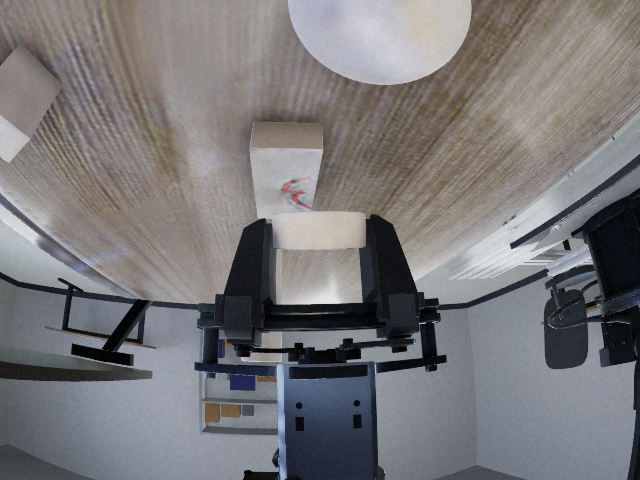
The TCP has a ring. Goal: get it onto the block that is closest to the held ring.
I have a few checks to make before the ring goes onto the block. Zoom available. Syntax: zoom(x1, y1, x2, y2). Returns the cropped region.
zoom(150, 0, 440, 290)
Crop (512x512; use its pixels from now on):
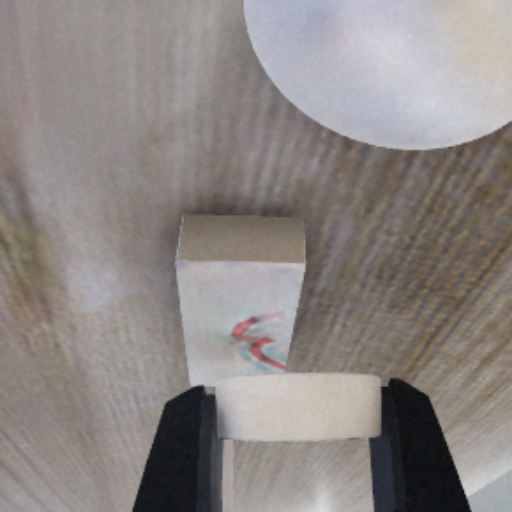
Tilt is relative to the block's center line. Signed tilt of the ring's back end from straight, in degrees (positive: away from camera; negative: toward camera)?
+25.4°
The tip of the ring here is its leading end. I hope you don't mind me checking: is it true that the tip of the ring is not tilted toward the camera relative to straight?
No
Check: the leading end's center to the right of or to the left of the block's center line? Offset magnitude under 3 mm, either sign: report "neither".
Right
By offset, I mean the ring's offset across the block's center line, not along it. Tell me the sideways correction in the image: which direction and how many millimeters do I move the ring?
Left, 16 mm
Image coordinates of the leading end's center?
x=298, y=377
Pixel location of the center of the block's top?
x=237, y=336
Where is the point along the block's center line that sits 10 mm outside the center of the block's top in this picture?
x=236, y=368
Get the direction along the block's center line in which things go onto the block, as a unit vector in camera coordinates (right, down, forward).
[-0.03, -0.92, 0.40]
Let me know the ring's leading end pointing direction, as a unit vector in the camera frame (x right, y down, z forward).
[-0.01, -1.00, -0.03]
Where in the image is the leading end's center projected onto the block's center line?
x=236, y=379
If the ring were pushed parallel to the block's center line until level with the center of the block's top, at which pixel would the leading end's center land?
x=296, y=334
